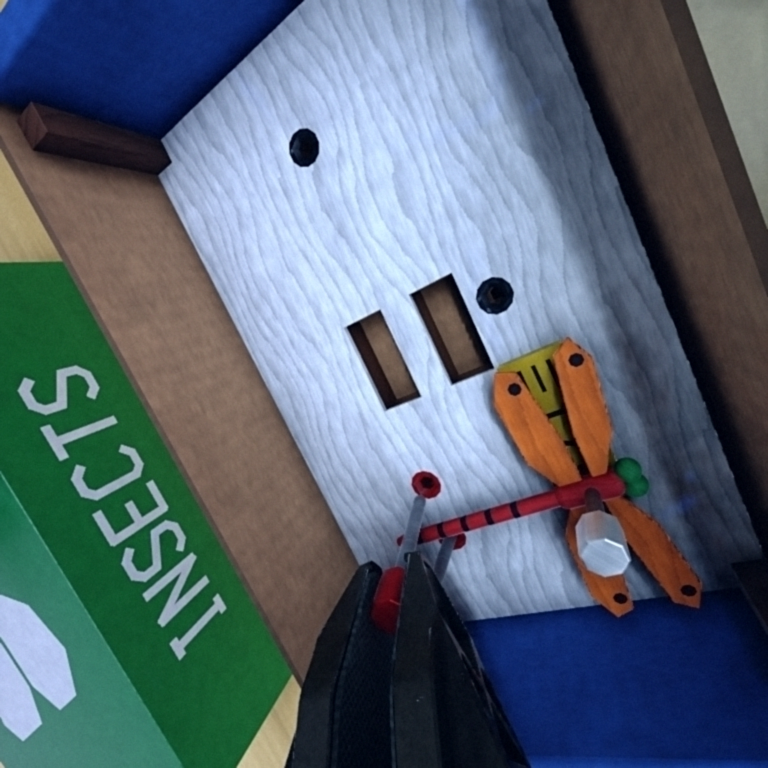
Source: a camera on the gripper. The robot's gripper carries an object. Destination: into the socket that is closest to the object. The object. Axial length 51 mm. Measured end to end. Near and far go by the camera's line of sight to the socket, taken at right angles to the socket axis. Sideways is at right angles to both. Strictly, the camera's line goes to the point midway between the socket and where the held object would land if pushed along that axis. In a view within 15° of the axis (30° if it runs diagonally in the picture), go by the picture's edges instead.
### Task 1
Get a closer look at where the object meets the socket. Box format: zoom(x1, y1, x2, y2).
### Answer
zoom(350, 460, 450, 560)
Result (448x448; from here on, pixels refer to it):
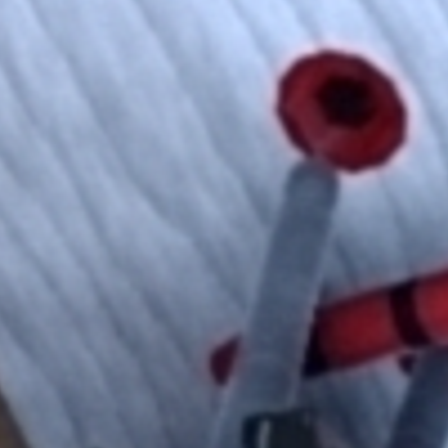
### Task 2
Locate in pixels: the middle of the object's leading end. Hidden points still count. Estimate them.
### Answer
[318, 163]
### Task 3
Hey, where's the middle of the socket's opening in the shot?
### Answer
[341, 111]
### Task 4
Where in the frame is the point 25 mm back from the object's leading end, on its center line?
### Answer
[265, 374]
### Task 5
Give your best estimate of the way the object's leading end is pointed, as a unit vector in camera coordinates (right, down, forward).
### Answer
[0.21, -0.26, 0.94]
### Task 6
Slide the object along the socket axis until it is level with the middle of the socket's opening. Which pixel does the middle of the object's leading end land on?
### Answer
[329, 141]
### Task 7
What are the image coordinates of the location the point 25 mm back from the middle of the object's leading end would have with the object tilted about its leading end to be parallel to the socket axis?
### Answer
[210, 374]
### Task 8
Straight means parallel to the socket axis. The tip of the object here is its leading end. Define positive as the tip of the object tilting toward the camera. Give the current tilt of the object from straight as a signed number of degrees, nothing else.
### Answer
-4.6
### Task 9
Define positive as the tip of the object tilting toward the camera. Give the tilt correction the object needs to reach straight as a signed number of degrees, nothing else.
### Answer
4.6
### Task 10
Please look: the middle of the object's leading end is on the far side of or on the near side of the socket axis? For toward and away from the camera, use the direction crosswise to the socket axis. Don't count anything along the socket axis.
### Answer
far side
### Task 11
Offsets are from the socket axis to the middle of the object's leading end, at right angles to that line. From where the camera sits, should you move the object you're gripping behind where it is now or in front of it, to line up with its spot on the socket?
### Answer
In front
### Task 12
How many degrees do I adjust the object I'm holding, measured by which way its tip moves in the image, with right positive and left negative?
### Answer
6.7°
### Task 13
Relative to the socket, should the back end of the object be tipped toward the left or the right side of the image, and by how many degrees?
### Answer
Toward the left side, 6.7 degrees
